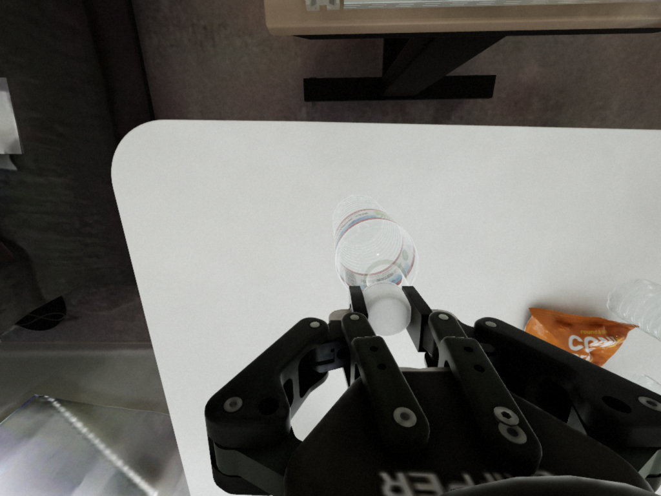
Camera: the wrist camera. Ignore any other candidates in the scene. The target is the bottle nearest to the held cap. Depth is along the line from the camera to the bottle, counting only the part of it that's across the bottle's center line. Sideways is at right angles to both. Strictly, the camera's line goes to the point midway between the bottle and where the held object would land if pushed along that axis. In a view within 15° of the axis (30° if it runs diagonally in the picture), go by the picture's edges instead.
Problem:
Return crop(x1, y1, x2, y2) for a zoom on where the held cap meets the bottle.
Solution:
crop(320, 240, 440, 360)
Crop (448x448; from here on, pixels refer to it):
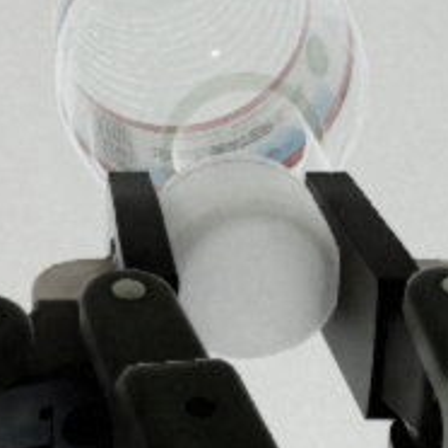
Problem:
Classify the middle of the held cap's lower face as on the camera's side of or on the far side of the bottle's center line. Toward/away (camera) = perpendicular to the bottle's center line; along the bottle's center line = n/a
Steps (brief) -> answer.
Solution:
Leading end at (230, 234), bottle at (242, 153)
Gap along the axis ≈ 18.6 mm
Pushed straight on, it lands at (211, 179)
Its miss has a component of 13.2 px away from the camera
Scale that way ≈ 5.02 px/mm
Offset = 13.2 / 5.02 = 2.6 mm
Answer: Far side
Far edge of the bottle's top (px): (269, 221)
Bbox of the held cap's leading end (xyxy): [142, 153, 319, 311]
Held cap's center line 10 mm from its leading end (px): (242, 266)
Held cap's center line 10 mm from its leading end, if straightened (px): (243, 269)
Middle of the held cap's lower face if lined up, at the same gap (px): (266, 206)
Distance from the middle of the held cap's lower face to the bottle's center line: 7.4 mm
